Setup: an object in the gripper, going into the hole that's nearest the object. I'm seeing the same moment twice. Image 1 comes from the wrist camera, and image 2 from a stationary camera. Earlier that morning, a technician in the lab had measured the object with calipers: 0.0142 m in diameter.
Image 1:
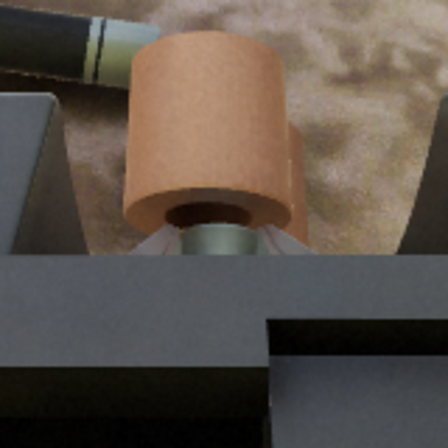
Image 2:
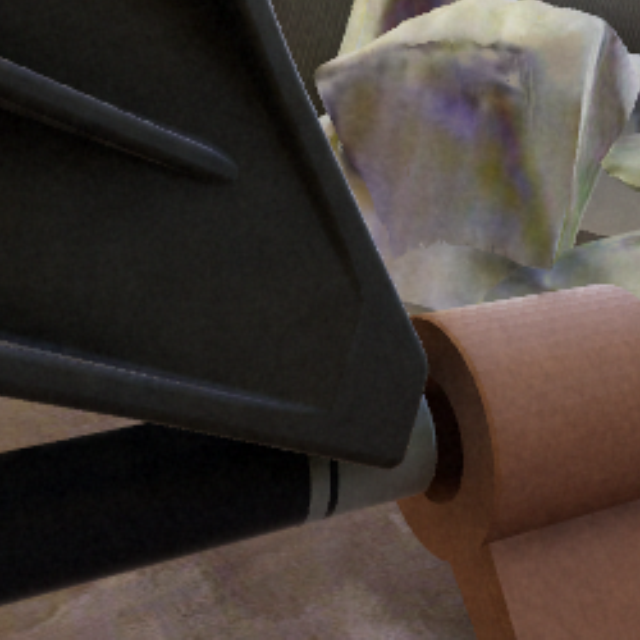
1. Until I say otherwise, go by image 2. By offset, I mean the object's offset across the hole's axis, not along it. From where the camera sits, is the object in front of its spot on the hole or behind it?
in front
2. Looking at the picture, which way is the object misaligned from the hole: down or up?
Up
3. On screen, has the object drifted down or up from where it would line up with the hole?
Up
